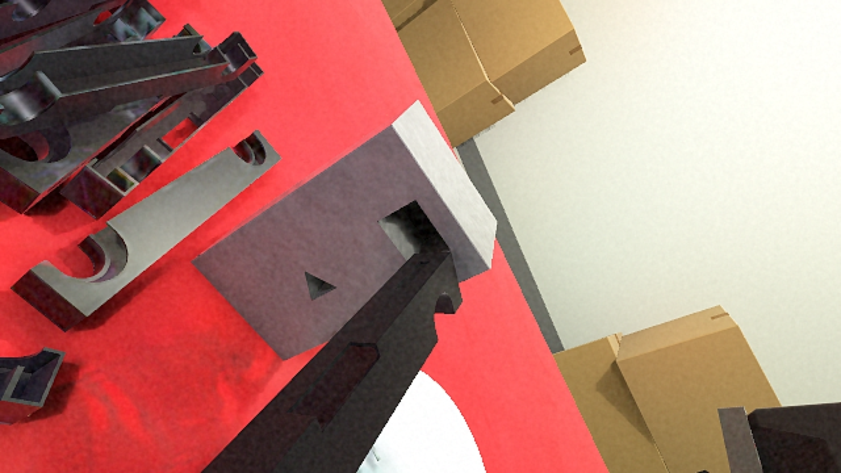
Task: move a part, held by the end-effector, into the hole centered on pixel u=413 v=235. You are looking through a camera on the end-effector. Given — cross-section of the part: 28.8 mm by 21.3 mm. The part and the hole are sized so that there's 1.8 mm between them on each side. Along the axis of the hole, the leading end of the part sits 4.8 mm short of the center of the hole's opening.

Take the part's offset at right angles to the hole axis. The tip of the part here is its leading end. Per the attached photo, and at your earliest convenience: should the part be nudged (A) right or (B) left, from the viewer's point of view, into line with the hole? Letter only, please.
B
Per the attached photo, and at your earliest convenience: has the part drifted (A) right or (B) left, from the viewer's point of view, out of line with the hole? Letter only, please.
A
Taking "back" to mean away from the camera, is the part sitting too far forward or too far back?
too far back
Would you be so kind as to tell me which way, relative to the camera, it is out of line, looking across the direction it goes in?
Away from the camera
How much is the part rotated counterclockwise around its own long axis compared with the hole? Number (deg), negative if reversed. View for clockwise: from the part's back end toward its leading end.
-19
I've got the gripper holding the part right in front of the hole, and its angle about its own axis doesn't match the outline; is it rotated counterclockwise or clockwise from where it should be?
It's rotated 19° clockwise from where it should be.
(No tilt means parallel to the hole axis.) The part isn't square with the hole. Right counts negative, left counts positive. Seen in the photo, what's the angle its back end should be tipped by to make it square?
-12°
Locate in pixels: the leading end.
(438, 277)
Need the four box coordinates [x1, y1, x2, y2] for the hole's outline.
[377, 199, 450, 268]
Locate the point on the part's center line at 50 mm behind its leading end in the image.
(396, 331)
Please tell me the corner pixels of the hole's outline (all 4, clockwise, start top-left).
(377, 221), (415, 199), (450, 250), (412, 268)
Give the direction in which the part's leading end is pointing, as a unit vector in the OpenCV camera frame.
[0.40, -0.39, 0.83]
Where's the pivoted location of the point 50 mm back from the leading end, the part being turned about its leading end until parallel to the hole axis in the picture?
(417, 341)
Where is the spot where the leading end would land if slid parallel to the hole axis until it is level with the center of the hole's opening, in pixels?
(440, 272)
